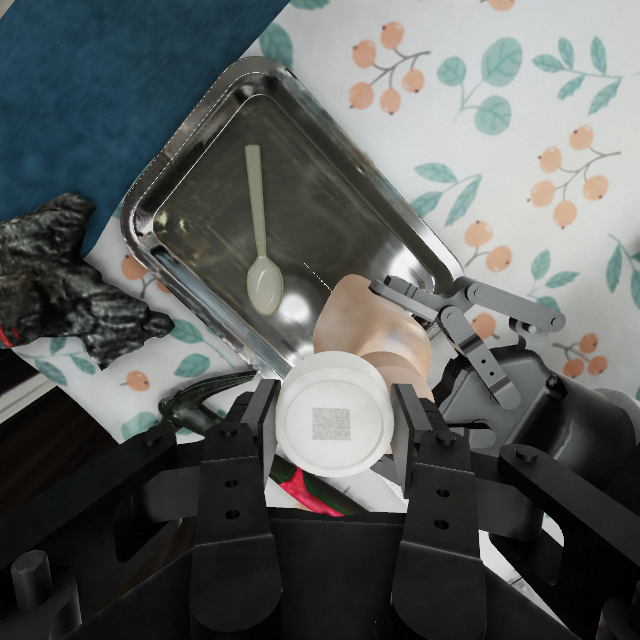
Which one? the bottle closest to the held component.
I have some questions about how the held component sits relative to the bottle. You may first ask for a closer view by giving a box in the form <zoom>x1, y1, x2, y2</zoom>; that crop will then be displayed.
<zoom>190, 210, 530, 550</zoom>
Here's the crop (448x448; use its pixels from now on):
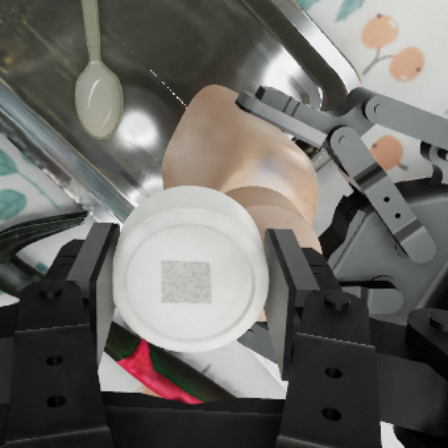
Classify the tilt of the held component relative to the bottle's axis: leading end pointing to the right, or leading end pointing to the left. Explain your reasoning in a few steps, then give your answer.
Leading end at [189, 254]
10 mm back along its center line: [189, 270]
If it were straight, that would be at [191, 269]
The difference has a component of 2.6 px to the left
At about 3.73 px/mm, that's 2.6 / 3.73 = 0.7 mm
Its tail end leans asin(0.7 / 10) = 4° that way, so its leading end points to the right
Answer: right
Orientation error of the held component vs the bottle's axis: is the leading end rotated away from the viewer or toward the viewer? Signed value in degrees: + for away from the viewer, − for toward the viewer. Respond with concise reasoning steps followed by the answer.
If it were straight, the held component would be seen about 25° from end-on
It's seen about 26° from end-on
Its tail end leans 26 - 25 = 1° away from the viewer, so its leading end points toward the viewer
Answer: -1
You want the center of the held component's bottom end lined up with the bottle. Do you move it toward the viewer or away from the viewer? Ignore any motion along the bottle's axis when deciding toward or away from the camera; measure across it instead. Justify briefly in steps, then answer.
Leading end at [189, 254], bottle at [260, 265]
Gap along the axis ≈ 2.9 mm
Pushed straight on, it lands at [188, 249]
Its miss has a component of 34.1 px toward the viewer
Scale that way ≈ 3.17 px/mm
Offset = 34.1 / 3.17 = 10.8 mm
Answer: away
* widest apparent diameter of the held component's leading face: 145 px
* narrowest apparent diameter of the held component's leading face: 133 px
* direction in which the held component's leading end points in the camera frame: [0.03, -0.25, 0.97]
